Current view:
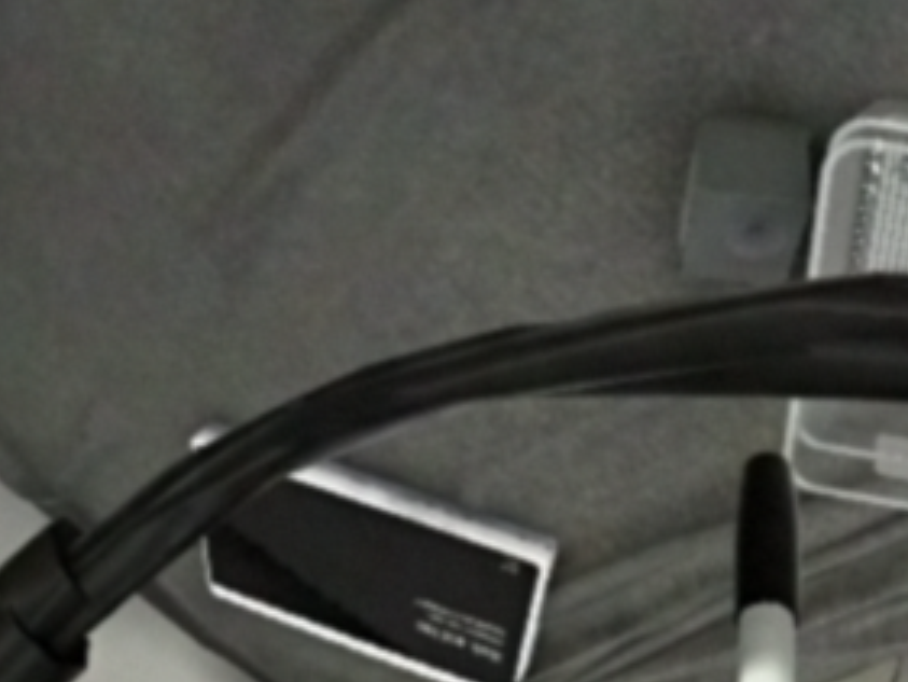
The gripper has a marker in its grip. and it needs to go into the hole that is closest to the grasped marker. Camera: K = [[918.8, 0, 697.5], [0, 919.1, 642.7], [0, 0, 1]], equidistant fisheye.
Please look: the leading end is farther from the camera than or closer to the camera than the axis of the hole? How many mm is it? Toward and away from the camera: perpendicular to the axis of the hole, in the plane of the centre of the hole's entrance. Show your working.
Leading end at (767, 469), hole at (754, 239)
Gap along the axis ≈ 80.6 mm
Pushed straight in, it lands at (764, 244)
Its miss has a component of 5.2 px farther from the camera
Scale that way ≈ 2.27 px/mm
Offset = 5.2 / 2.27 = 2.3 mm
Answer: 2.3 mm farther
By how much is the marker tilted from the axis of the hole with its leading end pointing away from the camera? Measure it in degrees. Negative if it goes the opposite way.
20
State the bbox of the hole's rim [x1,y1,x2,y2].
[728, 220, 780, 256]
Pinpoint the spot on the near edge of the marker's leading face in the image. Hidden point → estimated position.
(767, 449)
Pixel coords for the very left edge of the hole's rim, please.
(728, 239)
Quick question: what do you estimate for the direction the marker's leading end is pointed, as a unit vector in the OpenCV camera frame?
[0.06, -0.77, 0.64]
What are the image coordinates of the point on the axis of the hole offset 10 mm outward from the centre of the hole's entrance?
(754, 262)
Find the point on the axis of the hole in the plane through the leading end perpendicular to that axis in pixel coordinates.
(756, 464)
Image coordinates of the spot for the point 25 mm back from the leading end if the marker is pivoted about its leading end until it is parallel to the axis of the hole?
(768, 557)
